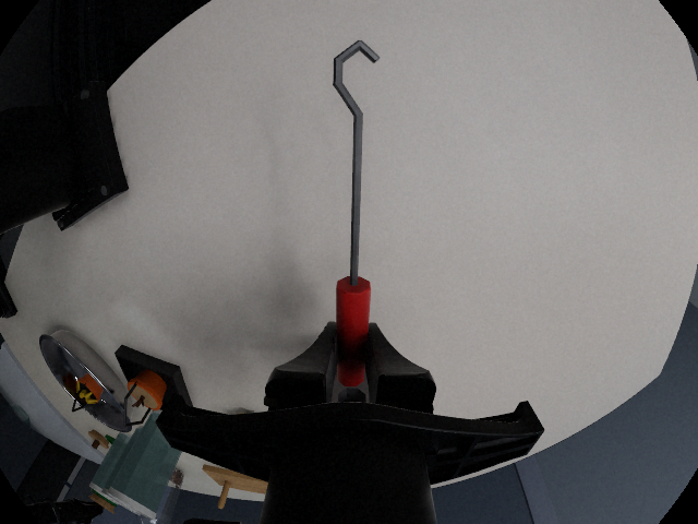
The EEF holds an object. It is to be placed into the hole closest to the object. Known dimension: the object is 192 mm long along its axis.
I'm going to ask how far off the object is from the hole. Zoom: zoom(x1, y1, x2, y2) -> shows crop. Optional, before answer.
zoom(260, 290, 420, 450)
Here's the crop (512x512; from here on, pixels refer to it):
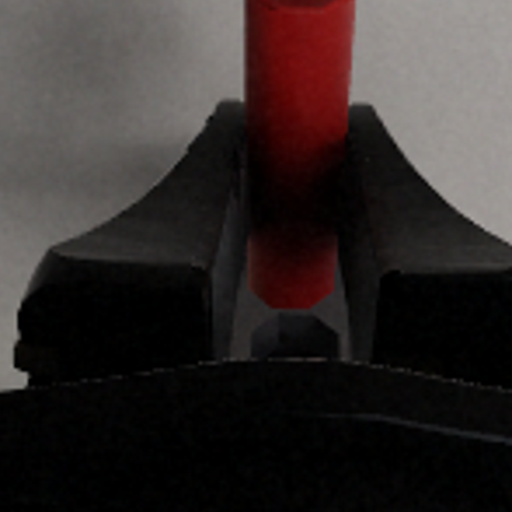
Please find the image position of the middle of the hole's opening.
(295, 347)
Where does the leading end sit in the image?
(290, 279)
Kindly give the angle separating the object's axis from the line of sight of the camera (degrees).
40°
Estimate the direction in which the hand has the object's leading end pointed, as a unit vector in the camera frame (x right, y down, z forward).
[-0.02, 0.90, 0.44]
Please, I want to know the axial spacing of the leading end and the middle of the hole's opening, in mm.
20.4 mm
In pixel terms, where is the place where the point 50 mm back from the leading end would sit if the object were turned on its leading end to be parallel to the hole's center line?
(302, 91)
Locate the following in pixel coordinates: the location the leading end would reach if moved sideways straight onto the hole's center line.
(299, 288)
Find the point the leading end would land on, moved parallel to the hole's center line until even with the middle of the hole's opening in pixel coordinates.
(287, 337)
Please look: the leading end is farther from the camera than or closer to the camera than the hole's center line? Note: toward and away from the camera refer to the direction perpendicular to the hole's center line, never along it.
farther
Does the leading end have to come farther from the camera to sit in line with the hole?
no
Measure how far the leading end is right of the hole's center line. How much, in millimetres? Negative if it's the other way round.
-2.0
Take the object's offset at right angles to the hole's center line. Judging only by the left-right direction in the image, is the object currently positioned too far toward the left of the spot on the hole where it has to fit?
Yes
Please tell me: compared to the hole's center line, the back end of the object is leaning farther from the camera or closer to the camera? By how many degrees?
closer, 2°
